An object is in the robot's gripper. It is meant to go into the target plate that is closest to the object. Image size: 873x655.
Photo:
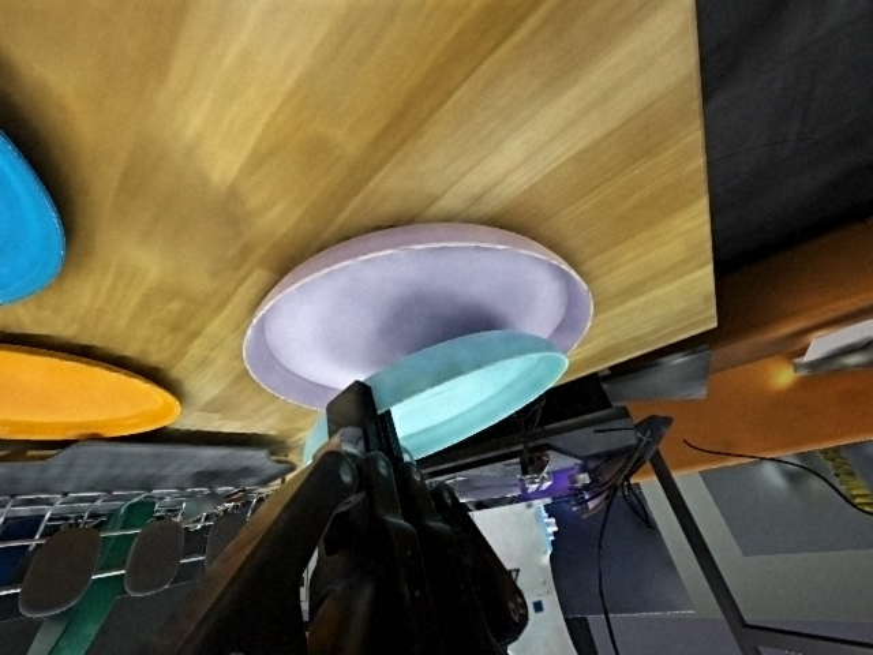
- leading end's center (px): (433, 395)
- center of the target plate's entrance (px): (428, 364)
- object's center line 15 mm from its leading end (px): (441, 415)
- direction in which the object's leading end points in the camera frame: [-0.38, -0.80, 0.46]
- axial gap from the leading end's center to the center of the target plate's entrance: 25.3 mm
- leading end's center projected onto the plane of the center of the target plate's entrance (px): (428, 364)
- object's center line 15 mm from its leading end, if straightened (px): (436, 416)
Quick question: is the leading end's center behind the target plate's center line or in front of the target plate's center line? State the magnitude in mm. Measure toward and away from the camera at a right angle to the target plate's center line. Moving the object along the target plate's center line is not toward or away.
Unclear from this view: somewhere between 4.0 mm in front and 7.0 mm behind. A closer look or another angle would help.
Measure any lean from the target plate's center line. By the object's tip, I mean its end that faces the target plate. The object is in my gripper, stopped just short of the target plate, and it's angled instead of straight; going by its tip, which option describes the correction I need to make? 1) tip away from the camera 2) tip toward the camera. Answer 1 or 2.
1
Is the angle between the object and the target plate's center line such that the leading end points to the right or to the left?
left
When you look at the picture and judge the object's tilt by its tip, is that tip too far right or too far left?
The tip is too far left.
